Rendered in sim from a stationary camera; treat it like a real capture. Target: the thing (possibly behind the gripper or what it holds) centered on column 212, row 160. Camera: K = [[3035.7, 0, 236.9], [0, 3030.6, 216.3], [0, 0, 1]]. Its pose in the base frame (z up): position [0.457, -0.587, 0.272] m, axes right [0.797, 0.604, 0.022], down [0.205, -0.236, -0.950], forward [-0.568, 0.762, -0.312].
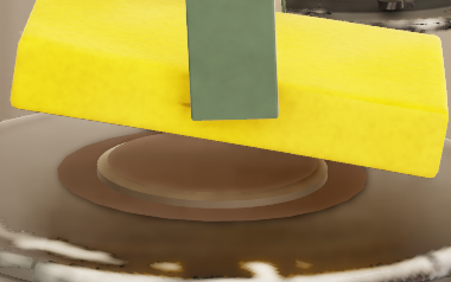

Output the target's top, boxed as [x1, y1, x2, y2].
[109, 130, 317, 192]
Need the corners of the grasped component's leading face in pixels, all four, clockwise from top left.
(38, 32), (428, 98), (435, 181), (9, 109)
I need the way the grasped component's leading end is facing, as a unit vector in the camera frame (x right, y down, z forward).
[-0.16, 0.93, 0.32]
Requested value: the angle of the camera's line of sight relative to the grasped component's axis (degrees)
73°
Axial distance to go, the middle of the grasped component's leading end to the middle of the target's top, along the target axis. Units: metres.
0.020 m
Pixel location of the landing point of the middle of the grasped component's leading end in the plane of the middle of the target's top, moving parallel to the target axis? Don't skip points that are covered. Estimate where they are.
(227, 172)
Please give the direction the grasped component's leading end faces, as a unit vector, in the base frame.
[-0.12, -0.07, -0.99]
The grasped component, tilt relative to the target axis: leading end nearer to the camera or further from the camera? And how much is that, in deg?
Further, 1°
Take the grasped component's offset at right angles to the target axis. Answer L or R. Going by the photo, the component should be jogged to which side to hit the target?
L
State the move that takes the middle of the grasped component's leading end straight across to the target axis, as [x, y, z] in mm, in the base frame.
[-9.9, 6.1, 0.0]
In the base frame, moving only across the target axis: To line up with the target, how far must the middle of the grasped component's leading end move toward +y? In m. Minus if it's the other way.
0.006
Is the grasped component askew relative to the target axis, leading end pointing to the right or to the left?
Left
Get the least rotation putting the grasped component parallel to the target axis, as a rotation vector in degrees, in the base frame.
[4, -7, 0]
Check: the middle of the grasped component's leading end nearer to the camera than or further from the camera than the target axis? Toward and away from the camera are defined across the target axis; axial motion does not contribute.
Nearer
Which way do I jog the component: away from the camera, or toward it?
away
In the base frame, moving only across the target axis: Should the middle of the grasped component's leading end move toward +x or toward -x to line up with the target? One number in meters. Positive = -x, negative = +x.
0.010
